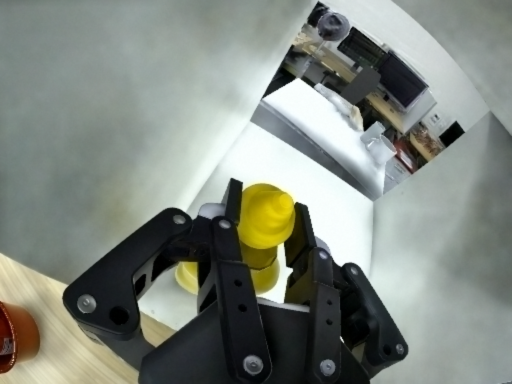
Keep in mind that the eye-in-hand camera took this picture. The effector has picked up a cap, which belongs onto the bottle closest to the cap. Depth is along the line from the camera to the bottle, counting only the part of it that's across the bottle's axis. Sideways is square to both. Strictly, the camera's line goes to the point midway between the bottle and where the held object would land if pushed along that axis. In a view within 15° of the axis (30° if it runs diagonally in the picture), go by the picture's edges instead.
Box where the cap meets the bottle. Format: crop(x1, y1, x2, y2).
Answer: crop(160, 170, 300, 310)
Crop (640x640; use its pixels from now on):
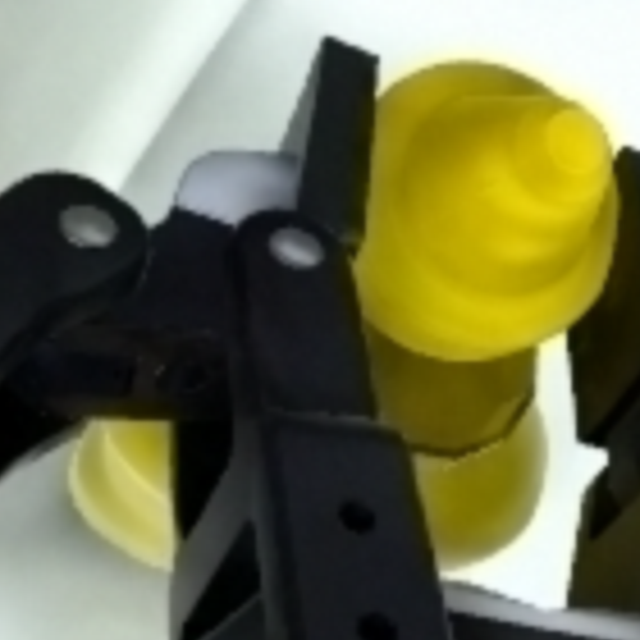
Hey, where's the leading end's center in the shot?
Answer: (458, 220)
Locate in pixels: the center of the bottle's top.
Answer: (436, 346)
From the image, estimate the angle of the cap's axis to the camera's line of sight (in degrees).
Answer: 26°
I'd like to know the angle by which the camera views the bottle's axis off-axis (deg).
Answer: 29°
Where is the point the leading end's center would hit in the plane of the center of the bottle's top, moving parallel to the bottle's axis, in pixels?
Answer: (425, 253)
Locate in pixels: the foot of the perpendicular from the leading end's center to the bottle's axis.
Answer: (471, 320)
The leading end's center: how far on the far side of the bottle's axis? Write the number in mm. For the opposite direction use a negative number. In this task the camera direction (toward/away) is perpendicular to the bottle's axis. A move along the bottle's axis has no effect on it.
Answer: 9
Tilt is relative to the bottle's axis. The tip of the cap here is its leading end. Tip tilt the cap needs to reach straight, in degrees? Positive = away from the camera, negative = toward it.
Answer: -9°
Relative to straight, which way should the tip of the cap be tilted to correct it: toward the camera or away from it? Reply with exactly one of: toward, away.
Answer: toward
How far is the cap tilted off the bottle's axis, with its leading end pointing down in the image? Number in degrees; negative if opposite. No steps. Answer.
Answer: -5
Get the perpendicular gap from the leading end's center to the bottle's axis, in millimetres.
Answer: 14 mm
